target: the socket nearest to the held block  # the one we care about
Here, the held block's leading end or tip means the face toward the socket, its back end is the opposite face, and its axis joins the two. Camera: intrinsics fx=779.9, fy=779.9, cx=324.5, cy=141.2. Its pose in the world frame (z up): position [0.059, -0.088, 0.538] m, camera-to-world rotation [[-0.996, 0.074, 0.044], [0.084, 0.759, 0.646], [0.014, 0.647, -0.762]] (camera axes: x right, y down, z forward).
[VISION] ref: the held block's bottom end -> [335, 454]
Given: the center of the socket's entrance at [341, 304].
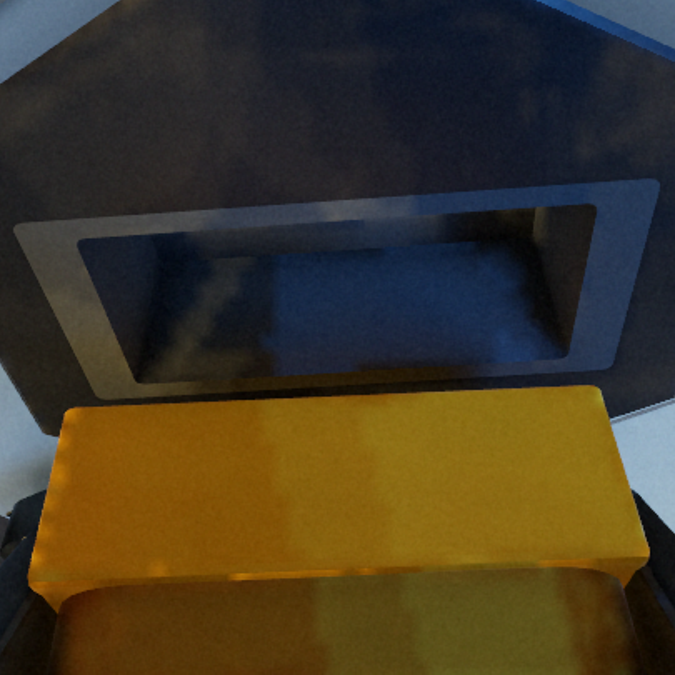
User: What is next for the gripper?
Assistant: Tilt the held block's back end 3° toward the camera, pivoting on its leading end. Turn it 3° counterclockwise, as seen from its back end. Move the held block 1.5 mm right and 12.1 mm toward the camera. Then push it straight in.

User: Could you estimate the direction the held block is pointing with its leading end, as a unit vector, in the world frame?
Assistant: [0.01, -0.06, -1.00]

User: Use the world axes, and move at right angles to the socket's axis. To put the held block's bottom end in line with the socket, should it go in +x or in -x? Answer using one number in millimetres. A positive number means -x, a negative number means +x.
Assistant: 2.1

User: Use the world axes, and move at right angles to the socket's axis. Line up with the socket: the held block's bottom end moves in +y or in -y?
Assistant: -y

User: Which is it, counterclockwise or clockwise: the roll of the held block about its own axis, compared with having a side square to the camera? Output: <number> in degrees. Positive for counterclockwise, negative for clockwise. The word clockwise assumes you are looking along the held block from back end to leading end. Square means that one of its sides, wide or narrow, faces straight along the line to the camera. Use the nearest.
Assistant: 1

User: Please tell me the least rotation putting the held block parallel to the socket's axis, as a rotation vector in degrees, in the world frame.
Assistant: [3, 0, 0]
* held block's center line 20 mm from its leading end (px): [342, 631]
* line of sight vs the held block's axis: 65°
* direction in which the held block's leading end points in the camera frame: [-0.03, -0.69, 0.73]
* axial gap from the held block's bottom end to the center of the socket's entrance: 14.7 mm
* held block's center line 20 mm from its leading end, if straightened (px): [339, 628]
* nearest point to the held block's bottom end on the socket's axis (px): [345, 403]
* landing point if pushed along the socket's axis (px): [332, 357]
